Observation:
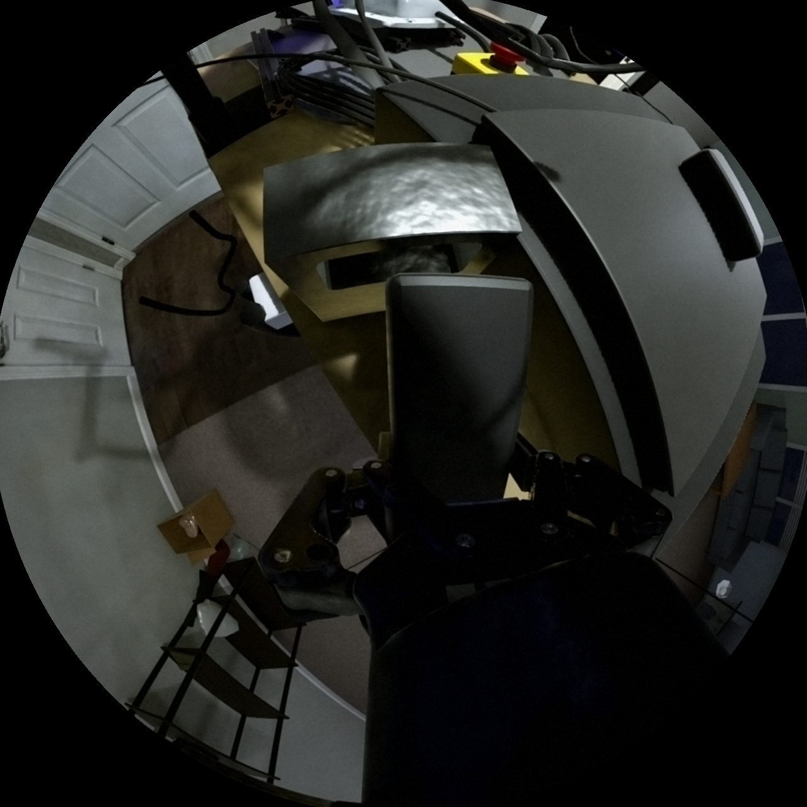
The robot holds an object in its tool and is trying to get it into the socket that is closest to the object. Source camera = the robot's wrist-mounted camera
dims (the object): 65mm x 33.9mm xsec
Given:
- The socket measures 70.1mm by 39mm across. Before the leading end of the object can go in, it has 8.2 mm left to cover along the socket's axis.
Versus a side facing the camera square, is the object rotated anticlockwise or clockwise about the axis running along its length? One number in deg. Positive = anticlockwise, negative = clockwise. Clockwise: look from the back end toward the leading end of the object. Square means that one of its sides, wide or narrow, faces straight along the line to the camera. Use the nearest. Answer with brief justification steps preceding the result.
Across its leading end, its midline runs from (388, 274) to (518, 278)
Square to the camera, that would run from (390, 274) to (524, 279)
So it's rolled about 16° clockwise
So: -16
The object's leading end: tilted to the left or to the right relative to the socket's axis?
right
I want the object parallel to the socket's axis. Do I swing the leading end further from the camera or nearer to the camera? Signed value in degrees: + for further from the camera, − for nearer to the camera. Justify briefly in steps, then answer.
If it were straight, the object would be seen about 72° from end-on
It's seen about 88° from end-on
Its back end leans 88 - 72 = 16° further from the camera, so its leading end points nearer to the camera
So: 16
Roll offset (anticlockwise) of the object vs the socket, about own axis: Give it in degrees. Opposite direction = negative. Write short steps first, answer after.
Across its leading end, its midline runs from (388, 274) to (518, 278)
Matched to the socket, that would run from (389, 274) to (517, 278)
So it's rolled about 1° anticlockwise
So: 1
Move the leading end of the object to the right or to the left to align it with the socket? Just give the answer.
left
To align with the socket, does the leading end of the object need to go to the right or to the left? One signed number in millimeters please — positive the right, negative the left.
-25.2
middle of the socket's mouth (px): (399, 266)
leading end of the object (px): (457, 274)
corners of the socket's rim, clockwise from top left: (313, 263), (486, 242), (460, 273), (329, 291)
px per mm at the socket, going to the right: 2.2
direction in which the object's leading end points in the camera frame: [-0.02, -0.91, -0.41]
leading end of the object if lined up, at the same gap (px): (402, 282)
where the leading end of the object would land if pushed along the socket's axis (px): (453, 258)
